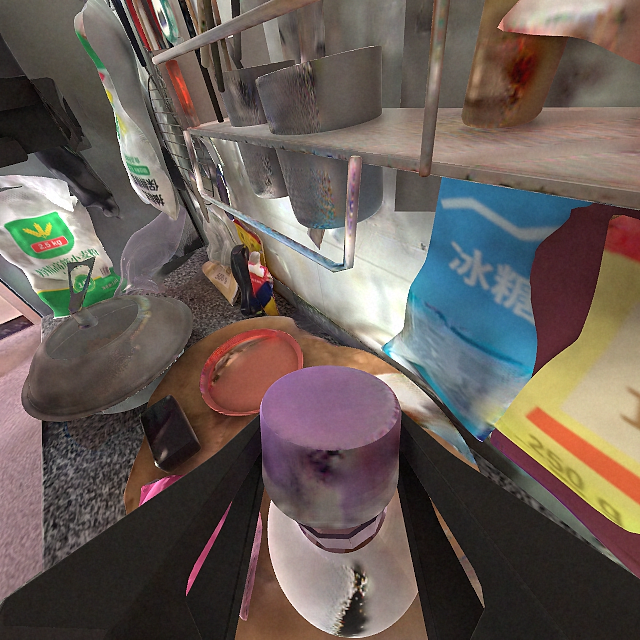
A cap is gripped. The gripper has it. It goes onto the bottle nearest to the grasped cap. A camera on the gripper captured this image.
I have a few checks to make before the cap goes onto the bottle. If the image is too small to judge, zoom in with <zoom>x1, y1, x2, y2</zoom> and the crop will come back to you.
<zoom>200, 320, 440, 560</zoom>
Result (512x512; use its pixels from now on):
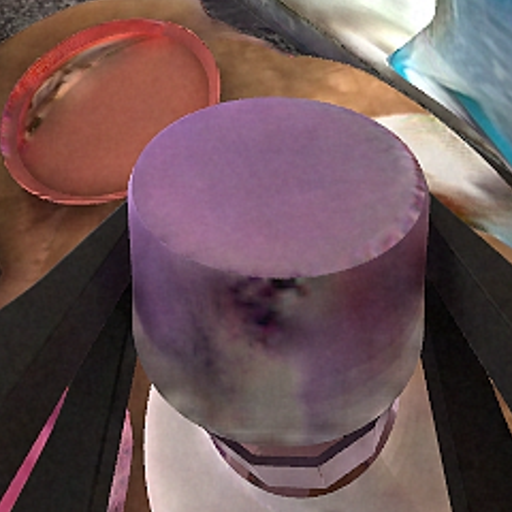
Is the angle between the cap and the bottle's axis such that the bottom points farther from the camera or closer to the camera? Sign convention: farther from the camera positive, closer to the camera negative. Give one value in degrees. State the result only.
-22.4
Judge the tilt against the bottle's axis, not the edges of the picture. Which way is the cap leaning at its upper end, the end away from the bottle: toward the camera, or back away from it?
Back away from it
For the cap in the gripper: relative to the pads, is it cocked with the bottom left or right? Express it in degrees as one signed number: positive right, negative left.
-0.1
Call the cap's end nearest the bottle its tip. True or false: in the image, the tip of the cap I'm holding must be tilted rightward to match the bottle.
True
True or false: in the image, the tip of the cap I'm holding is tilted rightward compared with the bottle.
False
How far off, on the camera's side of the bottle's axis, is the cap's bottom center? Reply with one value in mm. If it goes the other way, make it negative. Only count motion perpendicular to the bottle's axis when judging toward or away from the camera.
-0.1
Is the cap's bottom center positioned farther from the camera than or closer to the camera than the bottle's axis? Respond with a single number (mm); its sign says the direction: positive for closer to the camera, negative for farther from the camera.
-0.1
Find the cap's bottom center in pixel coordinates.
(276, 300)
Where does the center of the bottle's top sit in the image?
(285, 328)
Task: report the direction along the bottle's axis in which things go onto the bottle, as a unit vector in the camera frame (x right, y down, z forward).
[0.13, 0.71, 0.69]
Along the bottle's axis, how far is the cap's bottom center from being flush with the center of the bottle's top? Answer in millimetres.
14.8 mm
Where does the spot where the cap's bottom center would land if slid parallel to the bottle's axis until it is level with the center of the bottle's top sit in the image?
(285, 328)
